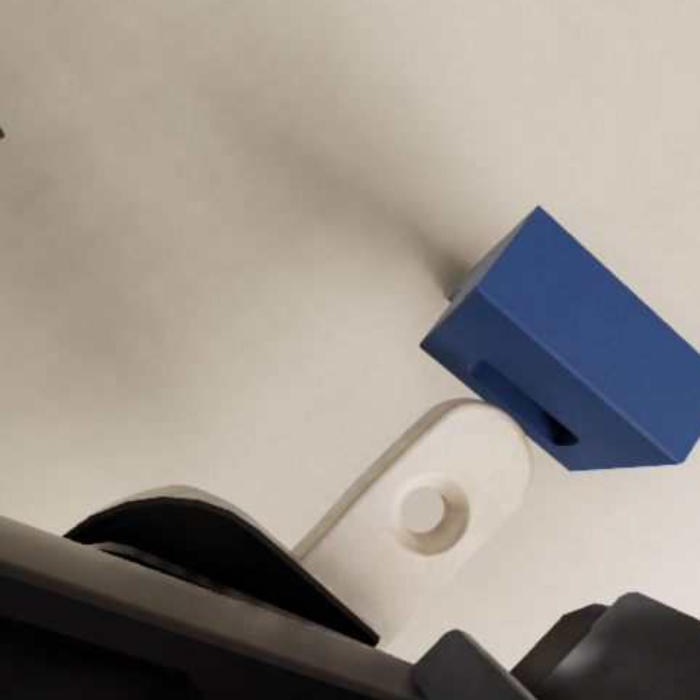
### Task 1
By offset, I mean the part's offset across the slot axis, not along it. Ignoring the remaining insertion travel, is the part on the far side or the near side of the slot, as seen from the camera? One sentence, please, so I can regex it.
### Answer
It is on the near side.
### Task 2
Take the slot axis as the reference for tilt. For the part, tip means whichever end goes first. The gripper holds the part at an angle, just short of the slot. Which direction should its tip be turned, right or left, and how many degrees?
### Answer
Left, 9 degrees
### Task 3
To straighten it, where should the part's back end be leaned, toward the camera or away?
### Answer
It should be leaned toward the camera.
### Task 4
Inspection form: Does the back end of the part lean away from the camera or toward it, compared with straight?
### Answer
The back end leans 2° away from the camera.
